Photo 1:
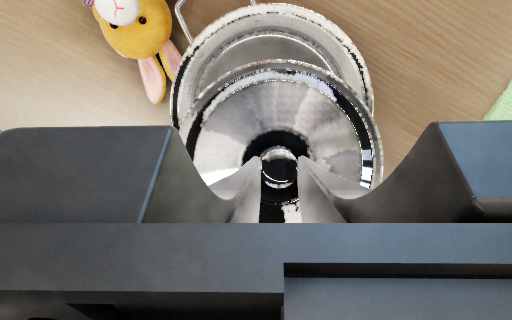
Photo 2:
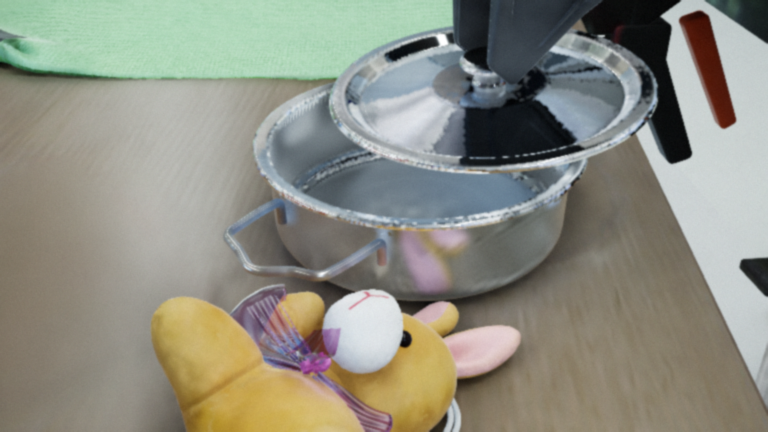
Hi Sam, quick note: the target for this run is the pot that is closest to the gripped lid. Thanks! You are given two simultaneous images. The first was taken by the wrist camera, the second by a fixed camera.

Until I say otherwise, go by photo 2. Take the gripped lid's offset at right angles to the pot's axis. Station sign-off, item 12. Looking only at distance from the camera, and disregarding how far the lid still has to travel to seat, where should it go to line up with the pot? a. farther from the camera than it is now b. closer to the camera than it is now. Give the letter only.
b

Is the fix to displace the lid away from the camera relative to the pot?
No

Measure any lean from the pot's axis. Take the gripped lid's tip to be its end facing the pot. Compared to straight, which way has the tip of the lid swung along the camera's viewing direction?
Away from the camera

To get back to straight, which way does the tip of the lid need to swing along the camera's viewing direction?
Toward the camera

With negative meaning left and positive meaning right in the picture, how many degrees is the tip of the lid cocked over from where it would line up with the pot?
4°

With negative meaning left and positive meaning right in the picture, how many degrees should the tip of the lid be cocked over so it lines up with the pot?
-4°

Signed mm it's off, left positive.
-20.6 mm
